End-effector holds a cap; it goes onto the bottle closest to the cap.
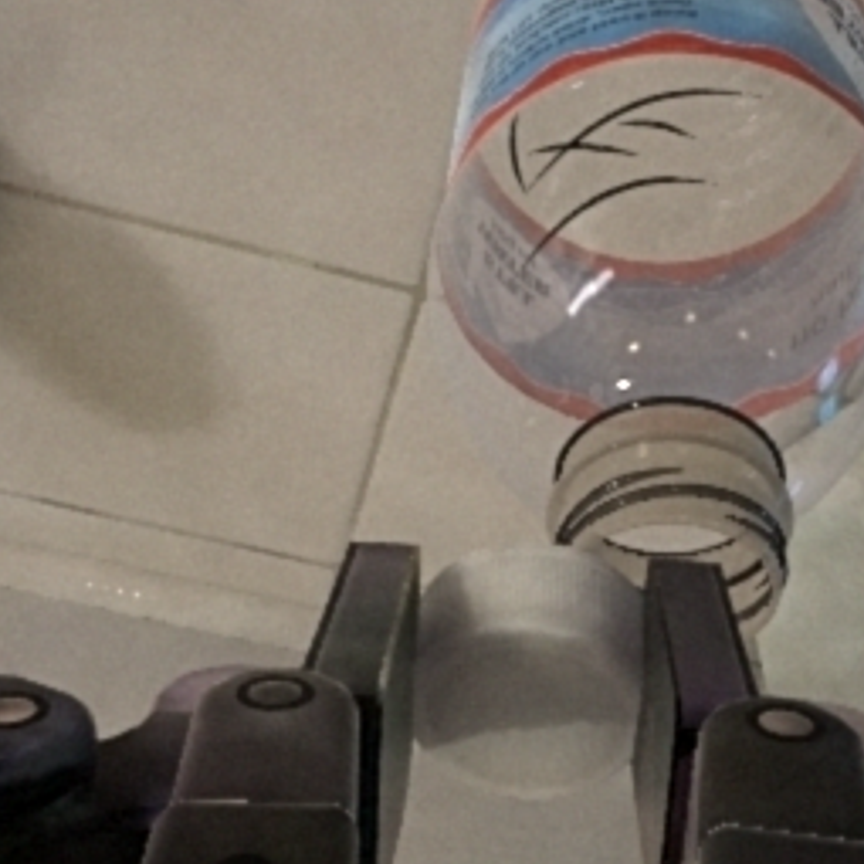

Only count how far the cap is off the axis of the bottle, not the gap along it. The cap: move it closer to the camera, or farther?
Closer
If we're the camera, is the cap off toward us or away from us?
away from us
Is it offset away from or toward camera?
Away
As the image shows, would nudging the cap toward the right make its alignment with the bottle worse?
No
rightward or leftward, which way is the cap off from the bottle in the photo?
leftward
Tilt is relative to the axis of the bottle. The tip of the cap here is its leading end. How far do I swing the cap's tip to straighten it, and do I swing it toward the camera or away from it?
8°, toward the camera
